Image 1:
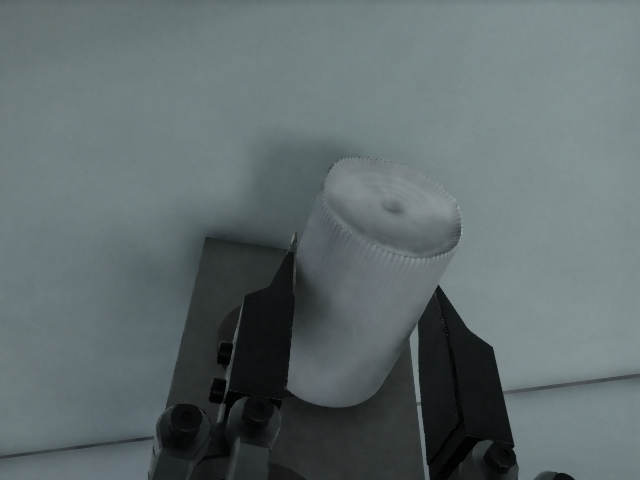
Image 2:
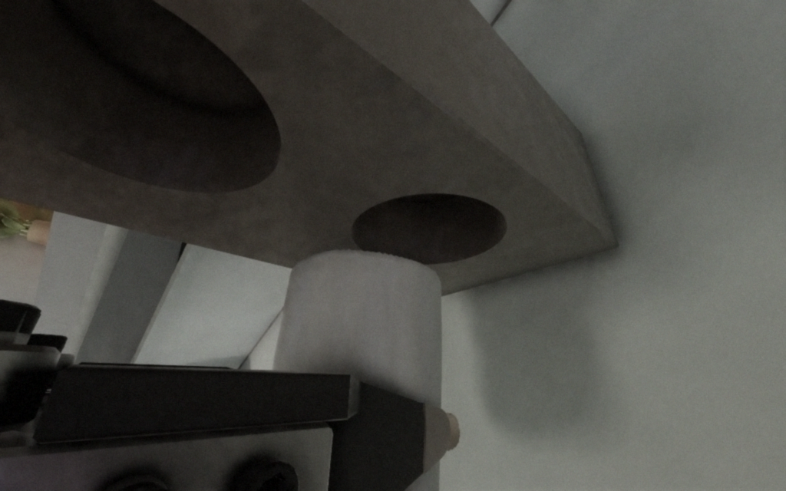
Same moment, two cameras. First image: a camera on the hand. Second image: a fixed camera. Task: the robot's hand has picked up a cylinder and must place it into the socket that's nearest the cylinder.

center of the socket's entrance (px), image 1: (276, 344)
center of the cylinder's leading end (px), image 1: (325, 355)
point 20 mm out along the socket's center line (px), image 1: (286, 303)
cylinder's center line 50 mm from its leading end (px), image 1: (377, 240)
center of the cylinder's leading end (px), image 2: (368, 273)
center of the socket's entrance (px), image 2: (427, 236)
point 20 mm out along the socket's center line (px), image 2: (432, 314)
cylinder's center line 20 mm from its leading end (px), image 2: (361, 353)
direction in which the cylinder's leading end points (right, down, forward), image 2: [0.06, -0.92, 0.38]
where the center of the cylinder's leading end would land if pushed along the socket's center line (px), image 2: (369, 246)
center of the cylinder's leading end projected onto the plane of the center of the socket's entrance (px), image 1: (320, 370)
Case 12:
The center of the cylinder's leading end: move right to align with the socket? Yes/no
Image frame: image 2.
yes
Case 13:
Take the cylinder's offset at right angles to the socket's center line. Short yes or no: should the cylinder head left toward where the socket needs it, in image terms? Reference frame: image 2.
No
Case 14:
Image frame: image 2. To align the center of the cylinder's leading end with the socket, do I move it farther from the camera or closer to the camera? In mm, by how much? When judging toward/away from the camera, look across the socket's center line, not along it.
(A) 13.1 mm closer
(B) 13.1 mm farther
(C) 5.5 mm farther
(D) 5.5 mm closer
D
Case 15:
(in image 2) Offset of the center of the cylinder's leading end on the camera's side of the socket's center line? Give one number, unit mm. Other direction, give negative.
-5.5
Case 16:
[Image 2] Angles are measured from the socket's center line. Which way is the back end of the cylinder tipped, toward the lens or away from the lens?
Away from the lens
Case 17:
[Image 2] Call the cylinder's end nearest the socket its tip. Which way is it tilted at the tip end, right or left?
right
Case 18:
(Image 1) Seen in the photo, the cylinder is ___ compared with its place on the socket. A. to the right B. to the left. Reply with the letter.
A
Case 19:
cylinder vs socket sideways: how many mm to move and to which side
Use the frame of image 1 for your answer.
15.6 mm, left
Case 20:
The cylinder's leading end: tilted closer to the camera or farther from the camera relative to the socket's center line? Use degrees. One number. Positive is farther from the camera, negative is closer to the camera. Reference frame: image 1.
0
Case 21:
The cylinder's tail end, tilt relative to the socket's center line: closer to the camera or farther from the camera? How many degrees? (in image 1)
0°
